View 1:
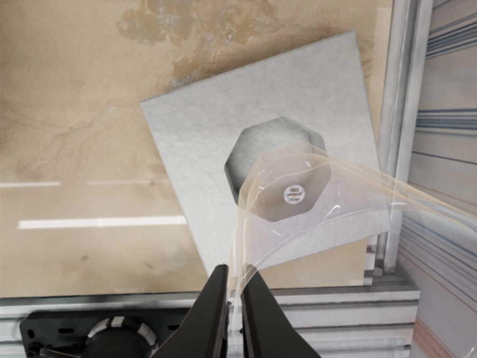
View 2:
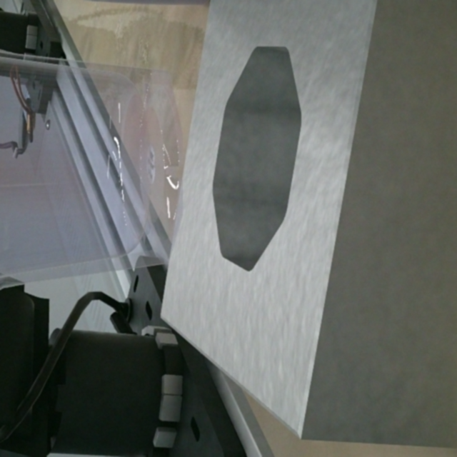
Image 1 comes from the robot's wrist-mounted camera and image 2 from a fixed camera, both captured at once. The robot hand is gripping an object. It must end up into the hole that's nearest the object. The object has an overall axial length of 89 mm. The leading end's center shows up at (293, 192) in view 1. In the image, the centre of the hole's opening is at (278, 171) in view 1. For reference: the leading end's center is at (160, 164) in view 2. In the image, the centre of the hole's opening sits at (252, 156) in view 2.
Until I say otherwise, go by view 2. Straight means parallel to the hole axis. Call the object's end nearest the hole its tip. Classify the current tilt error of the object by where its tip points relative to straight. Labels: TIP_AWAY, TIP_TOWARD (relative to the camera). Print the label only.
TIP_TOWARD

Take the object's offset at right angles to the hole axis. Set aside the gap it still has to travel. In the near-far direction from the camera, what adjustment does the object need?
Move it farther from the camera.

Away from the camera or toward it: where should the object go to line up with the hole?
Away from it

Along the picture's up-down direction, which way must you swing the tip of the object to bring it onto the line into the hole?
Downward
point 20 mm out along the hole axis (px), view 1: (284, 178)
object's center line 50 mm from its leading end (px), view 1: (320, 243)
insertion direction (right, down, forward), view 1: [-0.04, -0.24, 0.97]
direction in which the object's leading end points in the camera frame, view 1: [-0.04, -0.39, 0.92]
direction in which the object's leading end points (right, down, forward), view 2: [0.96, -0.03, 0.28]
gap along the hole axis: 31.1 mm
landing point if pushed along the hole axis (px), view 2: (251, 177)
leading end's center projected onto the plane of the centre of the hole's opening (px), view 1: (282, 179)
